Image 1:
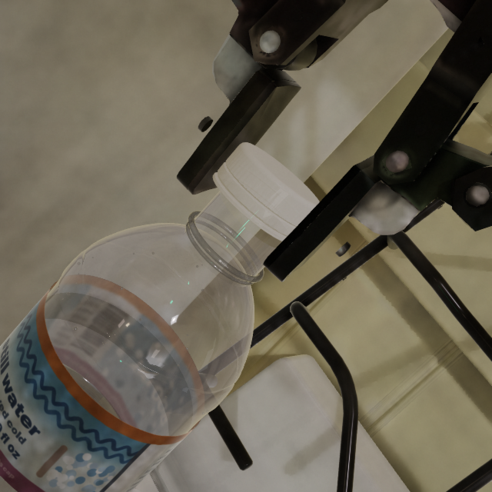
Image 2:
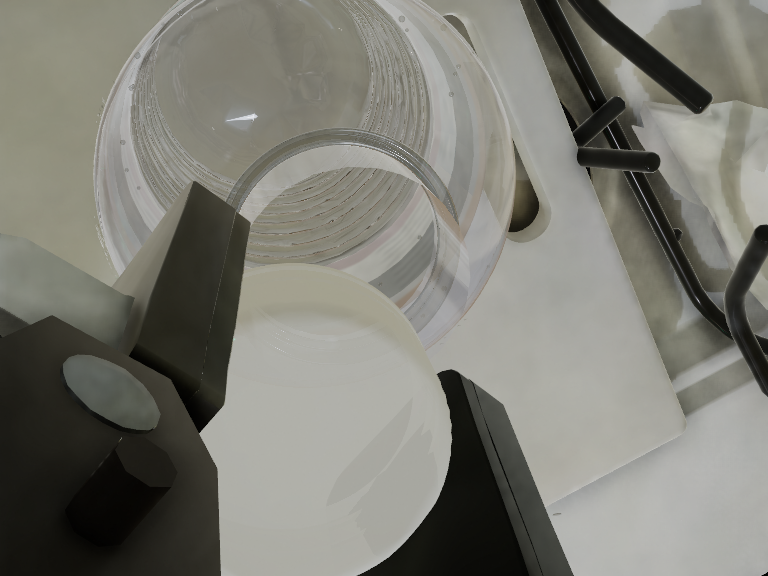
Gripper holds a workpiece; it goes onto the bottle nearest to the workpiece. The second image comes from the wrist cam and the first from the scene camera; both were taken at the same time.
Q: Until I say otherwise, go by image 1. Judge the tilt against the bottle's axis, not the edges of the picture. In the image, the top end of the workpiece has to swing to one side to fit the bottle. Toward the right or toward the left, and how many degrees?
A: Toward the right, 2.7°

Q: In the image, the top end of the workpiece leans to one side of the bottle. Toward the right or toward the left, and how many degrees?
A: Toward the left, 2.7°

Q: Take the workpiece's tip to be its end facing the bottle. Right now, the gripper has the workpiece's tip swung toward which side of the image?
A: Right

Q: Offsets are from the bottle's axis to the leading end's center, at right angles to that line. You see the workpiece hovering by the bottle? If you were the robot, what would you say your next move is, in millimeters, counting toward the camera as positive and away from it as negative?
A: -12.1 mm

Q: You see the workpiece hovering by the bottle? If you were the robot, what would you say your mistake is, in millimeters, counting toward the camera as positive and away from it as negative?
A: +12.1 mm

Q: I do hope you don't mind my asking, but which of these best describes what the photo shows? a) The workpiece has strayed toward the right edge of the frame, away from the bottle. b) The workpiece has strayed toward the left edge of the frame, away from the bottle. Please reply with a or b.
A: b

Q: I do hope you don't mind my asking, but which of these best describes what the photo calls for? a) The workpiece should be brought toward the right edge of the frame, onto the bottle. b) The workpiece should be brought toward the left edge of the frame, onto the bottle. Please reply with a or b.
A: a

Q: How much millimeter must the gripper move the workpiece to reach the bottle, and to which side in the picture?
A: 1.3 mm to the right

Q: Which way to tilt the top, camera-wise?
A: Toward the camera.
